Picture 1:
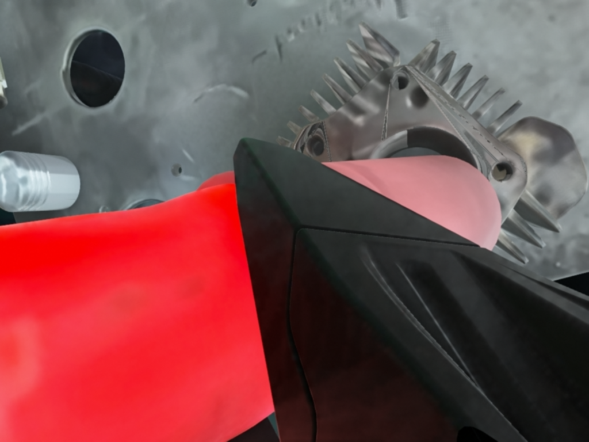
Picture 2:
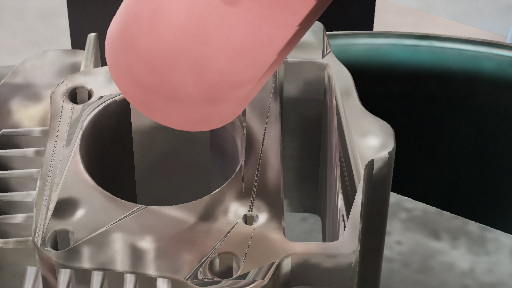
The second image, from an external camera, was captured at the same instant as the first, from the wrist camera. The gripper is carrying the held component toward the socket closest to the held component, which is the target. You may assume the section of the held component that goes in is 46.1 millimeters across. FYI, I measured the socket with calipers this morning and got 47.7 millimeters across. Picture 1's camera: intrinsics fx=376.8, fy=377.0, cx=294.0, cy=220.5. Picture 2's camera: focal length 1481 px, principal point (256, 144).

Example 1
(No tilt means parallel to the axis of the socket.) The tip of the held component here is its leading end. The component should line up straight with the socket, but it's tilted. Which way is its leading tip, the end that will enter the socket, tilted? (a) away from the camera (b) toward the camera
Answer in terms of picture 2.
a
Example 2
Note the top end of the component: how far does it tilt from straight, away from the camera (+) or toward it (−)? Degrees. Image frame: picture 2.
-16°
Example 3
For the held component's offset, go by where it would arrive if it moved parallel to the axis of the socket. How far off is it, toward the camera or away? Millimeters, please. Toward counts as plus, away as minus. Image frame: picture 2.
-13 mm
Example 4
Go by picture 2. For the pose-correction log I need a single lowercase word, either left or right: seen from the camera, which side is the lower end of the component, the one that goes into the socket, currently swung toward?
left
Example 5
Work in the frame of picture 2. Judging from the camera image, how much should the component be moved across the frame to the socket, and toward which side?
6 mm toward the left
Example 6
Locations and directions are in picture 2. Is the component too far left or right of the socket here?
right
